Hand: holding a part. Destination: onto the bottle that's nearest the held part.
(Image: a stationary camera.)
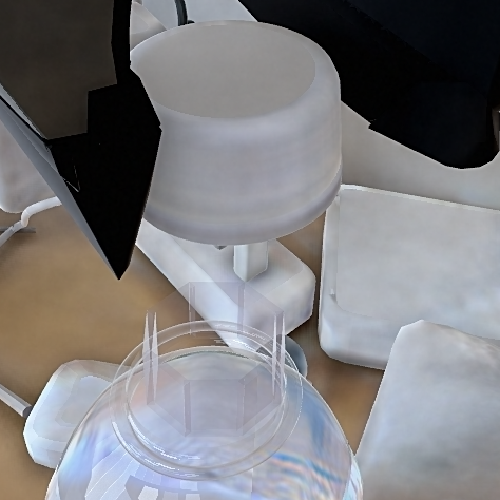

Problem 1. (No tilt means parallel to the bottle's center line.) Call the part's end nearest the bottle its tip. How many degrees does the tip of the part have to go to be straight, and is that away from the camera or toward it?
3°, away from the camera
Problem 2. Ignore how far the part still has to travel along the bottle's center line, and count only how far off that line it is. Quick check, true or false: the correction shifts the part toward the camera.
False
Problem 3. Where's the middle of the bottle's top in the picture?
(215, 331)
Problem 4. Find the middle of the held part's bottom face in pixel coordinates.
(235, 176)
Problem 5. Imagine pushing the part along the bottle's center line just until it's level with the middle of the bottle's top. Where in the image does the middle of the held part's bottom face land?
(231, 339)
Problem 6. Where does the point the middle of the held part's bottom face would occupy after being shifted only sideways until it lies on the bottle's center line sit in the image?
(216, 167)
